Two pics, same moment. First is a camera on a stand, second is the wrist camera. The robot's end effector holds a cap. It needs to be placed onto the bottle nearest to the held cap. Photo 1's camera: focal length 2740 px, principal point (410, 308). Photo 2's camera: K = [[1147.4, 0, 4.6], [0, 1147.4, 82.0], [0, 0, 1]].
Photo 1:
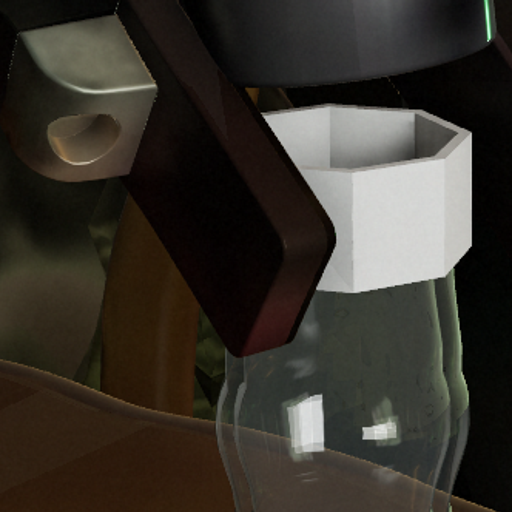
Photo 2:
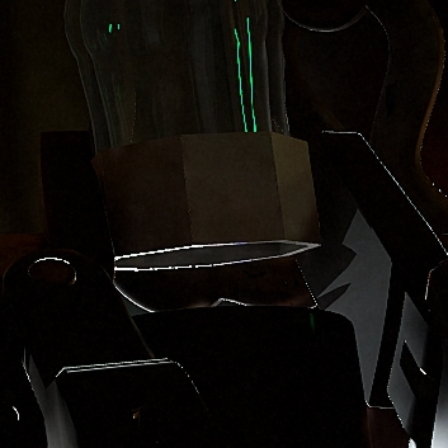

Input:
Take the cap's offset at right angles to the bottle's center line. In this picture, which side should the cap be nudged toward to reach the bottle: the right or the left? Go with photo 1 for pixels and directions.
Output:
It should be nudged toward the left.
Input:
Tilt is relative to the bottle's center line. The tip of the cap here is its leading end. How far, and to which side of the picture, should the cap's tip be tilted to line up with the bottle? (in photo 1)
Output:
6° to the left
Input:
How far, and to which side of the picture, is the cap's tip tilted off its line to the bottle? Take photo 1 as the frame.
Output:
6° to the right
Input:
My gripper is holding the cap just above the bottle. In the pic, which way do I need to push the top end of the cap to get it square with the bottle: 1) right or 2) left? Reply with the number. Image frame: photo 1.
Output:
1
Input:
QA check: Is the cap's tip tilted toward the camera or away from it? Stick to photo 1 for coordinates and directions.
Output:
The tip is tilted 4° toward the camera.
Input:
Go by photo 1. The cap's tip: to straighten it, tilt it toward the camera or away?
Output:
Away, by 4°.
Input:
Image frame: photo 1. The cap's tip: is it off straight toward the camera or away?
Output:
Toward, by 4°.
